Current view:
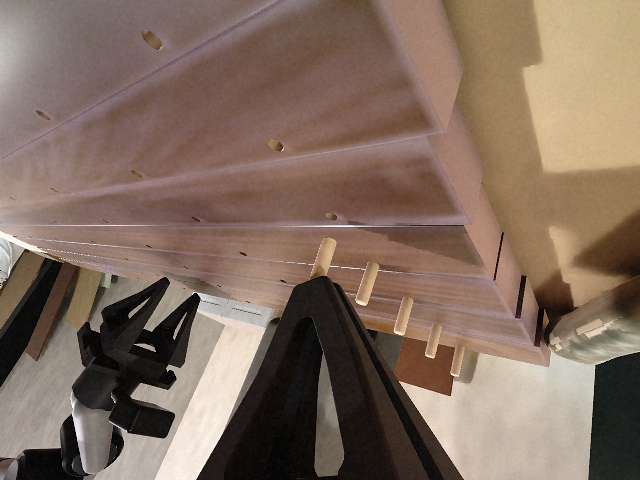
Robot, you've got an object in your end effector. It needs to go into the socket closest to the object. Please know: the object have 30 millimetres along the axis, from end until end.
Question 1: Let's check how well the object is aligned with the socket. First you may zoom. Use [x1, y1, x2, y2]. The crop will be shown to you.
[290, 200, 400, 310]
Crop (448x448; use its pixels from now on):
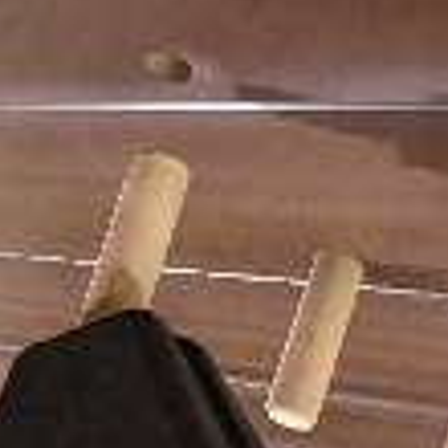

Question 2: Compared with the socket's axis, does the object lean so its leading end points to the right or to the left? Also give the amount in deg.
Left, 2 degrees

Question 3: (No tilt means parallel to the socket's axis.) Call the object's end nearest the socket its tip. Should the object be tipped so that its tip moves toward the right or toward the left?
Its tip should move toward the right.

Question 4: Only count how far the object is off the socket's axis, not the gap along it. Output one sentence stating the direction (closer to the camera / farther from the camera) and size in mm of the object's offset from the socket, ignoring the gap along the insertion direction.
The object is 2.0 mm farther from the camera.

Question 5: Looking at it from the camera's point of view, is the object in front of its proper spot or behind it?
behind
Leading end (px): (163, 162)
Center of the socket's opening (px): (171, 68)
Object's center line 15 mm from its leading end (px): (114, 311)
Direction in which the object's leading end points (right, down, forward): [0.31, -0.90, 0.32]
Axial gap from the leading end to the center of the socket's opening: 8.4 mm
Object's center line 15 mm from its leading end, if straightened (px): (108, 306)
